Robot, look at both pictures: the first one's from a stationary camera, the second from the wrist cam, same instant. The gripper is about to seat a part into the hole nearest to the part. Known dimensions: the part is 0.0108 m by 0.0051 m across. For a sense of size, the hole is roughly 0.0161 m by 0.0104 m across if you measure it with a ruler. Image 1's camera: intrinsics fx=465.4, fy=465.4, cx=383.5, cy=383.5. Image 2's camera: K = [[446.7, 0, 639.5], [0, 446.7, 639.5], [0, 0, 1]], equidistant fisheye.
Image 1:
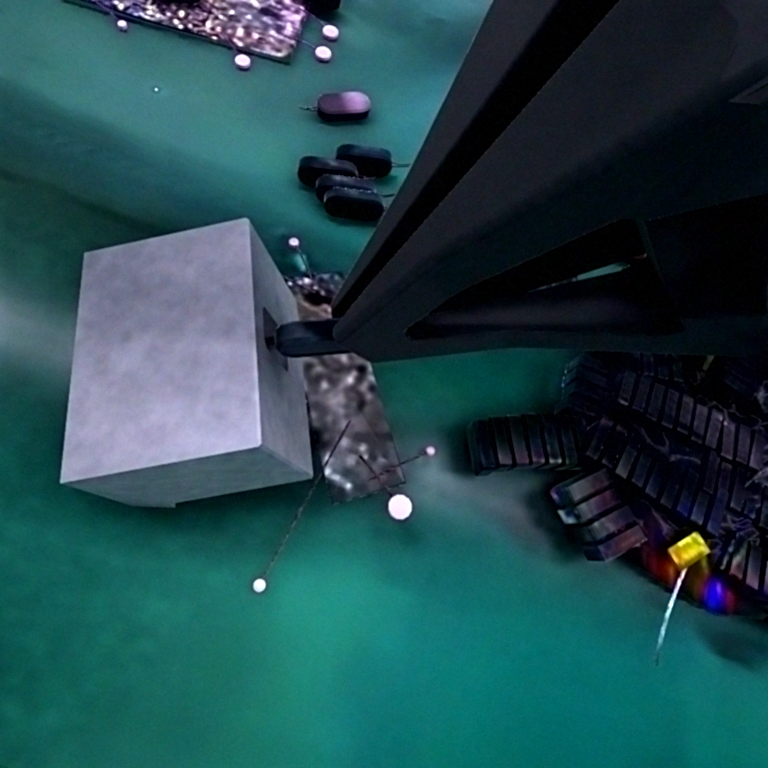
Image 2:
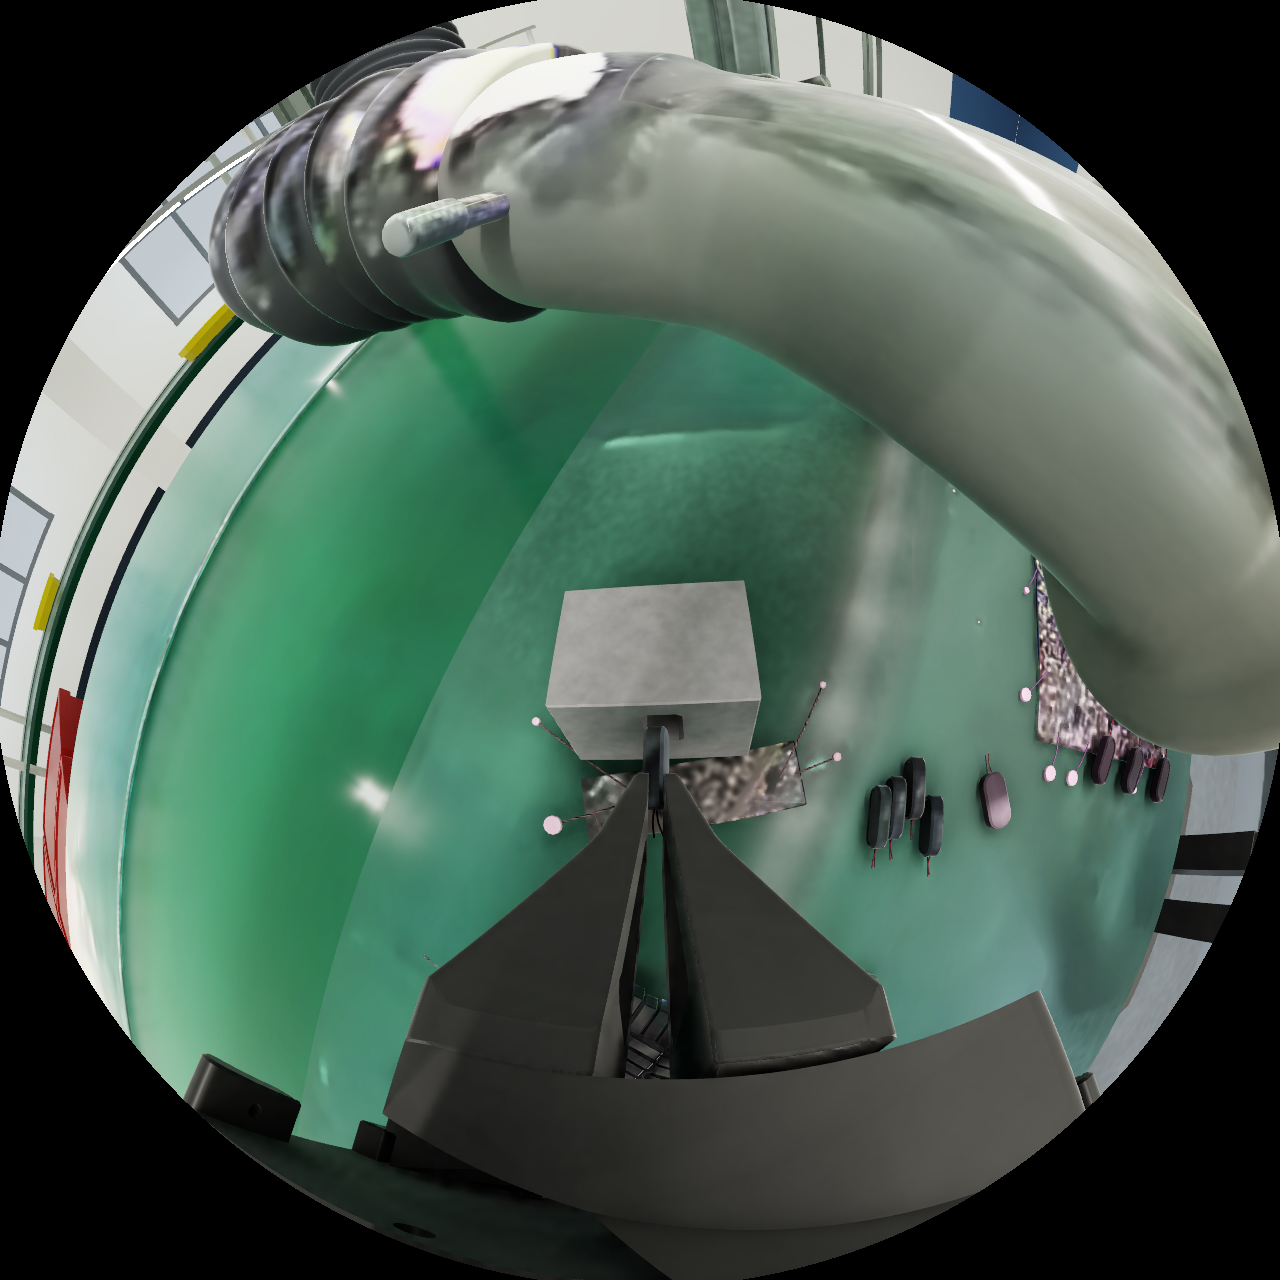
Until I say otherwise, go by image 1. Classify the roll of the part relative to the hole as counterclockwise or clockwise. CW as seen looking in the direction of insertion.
counterclockwise
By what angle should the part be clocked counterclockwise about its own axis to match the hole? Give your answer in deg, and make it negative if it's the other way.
-5
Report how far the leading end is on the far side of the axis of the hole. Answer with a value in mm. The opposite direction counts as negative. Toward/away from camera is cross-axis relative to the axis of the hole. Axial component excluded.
-3
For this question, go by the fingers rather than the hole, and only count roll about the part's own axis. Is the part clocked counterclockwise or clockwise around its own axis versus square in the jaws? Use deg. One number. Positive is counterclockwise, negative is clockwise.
11
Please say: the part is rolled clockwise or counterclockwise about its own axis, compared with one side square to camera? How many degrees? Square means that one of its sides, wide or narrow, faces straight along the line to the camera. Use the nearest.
clockwise, 23 degrees
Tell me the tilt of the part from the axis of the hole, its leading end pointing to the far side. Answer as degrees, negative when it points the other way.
-9
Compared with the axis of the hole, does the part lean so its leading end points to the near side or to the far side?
near side
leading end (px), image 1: [275, 341]
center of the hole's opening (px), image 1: [276, 340]
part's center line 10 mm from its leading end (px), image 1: [320, 338]
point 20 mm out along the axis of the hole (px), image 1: [361, 323]
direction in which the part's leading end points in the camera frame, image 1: [-0.99, 0.09, -0.11]
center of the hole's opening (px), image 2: [663, 728]
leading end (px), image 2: [657, 726]
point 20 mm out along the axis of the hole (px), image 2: [662, 801]
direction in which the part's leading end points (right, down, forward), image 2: [0.03, -0.91, 0.42]
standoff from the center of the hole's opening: 0 mm
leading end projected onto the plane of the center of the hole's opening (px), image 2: [657, 725]
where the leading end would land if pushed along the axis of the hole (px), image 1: [273, 342]
